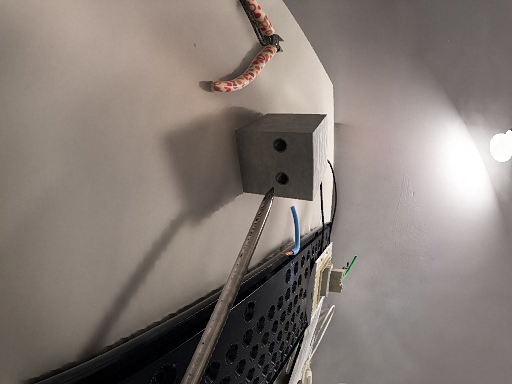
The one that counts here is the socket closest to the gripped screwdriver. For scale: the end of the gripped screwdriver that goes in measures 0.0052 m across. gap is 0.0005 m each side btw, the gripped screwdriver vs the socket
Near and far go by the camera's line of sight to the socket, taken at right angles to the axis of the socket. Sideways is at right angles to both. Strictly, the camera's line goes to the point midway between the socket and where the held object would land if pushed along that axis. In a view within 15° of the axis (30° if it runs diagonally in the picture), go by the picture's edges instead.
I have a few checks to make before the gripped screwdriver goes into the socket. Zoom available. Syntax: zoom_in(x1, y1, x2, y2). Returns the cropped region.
zoom_in(220, 130, 320, 230)
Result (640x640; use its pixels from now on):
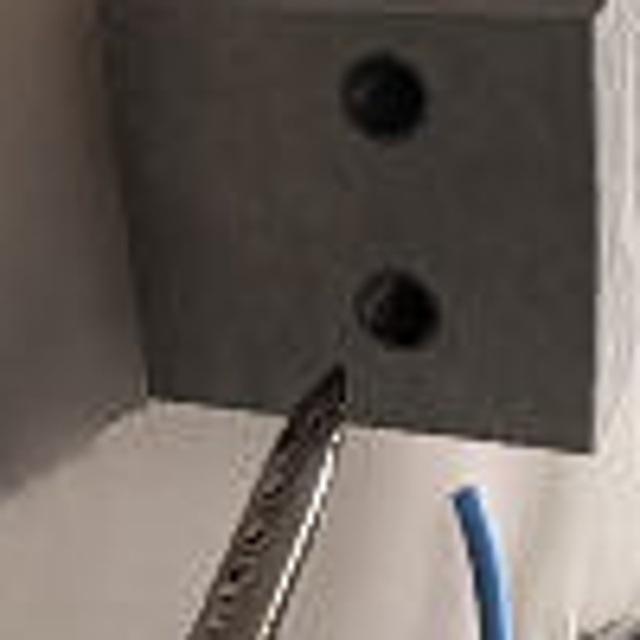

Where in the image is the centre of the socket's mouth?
(398,312)

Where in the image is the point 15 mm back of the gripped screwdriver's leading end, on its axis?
(281,518)

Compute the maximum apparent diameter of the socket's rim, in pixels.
76

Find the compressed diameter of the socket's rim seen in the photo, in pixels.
64

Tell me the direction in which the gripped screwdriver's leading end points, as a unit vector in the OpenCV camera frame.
[0.32, -0.67, 0.67]

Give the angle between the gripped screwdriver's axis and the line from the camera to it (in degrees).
45

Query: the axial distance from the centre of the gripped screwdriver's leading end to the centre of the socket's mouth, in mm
13

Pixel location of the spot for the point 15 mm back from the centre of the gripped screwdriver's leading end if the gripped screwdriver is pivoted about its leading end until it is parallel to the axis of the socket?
(262,474)

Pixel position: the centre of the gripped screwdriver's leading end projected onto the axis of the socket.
(344,384)

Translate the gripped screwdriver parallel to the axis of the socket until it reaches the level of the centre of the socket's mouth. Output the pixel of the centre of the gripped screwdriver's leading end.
(395,300)

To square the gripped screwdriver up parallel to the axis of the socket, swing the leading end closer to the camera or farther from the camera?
farther

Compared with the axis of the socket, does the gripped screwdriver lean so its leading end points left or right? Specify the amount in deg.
11° left

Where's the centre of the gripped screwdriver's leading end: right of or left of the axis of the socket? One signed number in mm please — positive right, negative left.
-1

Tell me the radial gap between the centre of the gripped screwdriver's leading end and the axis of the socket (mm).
1
